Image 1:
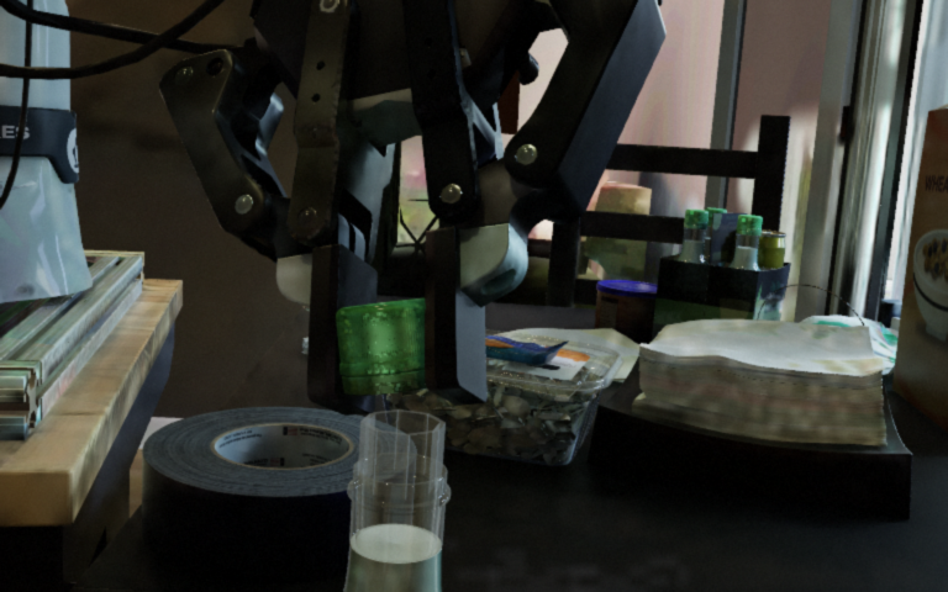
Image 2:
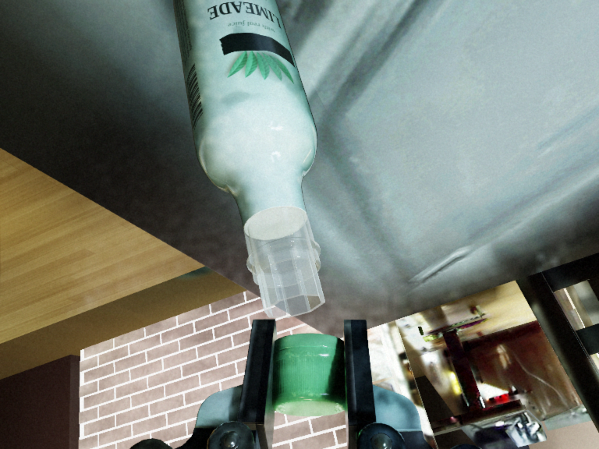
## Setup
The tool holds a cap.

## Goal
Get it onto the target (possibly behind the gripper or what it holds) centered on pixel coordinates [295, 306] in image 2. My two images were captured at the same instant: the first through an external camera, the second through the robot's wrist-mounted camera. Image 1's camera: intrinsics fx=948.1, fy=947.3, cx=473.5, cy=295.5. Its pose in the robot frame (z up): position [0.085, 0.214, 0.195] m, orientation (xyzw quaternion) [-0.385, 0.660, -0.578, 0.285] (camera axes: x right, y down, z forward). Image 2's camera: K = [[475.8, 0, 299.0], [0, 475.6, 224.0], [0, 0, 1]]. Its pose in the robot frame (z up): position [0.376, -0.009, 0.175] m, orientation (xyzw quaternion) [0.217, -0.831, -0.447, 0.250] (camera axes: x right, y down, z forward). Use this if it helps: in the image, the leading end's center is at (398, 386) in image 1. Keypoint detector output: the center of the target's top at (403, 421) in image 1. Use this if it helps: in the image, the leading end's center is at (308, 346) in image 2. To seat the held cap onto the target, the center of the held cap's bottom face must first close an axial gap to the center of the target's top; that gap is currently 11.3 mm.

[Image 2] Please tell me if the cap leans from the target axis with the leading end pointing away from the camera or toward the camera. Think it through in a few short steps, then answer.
Leading end at (308, 346)
10 mm back along its center line: (309, 376)
If it were straight, that would be at (316, 376)
The difference has a component of 0.6 px toward the camera
At about 0.61 px/mm, that's 0.6 / 0.61 = 1.0 mm
Its tail end leans asin(1.0 / 10) = 6° that way, so its leading end points away from the camera
Final answer: away

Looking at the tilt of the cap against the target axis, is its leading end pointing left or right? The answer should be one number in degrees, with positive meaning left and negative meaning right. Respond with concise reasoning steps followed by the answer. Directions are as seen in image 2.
Leading end at (308, 346)
10 mm back along its center line: (309, 376)
If it were straight, that would be at (316, 376)
The difference has a component of 6.8 px left
At about 3.13 px/mm, that's 6.8 / 3.13 = 2.2 mm
Its tail end leans asin(2.2 / 10) = 13° that way, so its leading end points right
Final answer: -13

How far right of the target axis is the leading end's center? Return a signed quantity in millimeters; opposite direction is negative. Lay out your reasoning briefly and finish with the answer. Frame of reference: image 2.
Leading end at (308, 346), target at (295, 306)
Gap along the axis ≈ 11.3 mm
Pushed straight on, it lands at (301, 314)
Its miss has a component of 4.3 px right
Scale that way ≈ 3.01 px/mm
Offset = 4.3 / 3.01 = 1.4 mm
Final answer: 1.4

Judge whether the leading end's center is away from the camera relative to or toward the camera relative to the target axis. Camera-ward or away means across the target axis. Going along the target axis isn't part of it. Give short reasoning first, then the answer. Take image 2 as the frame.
Image 2: leading end at (308, 346), target at (295, 306)
Image 1: leading end at (398, 386), target at (403, 421)
Let g be the gap along the axis, d the offset away from image 2's camera, and s the offset to the right in image 2
s ≈ 1.4 mm
In image 2 it looks 13.7 mm out along the axis: 0.95 g + 0.33 d = 13.7
In image 1 it looks 8.0 mm out along the axis: 0.95 g - 0.28 d - 0.1 s = 8.0
Solving: g = 11.3 mm, d = 9.1 mm
Final answer: away
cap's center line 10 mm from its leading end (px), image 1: (393, 344)
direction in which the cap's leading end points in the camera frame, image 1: [0.12, 0.99, 0.02]
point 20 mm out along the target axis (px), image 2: (309, 367)
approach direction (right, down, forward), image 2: [-0.22, -0.85, 0.48]
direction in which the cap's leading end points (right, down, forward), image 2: [0.00, -0.83, 0.55]
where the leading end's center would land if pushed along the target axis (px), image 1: (395, 433)
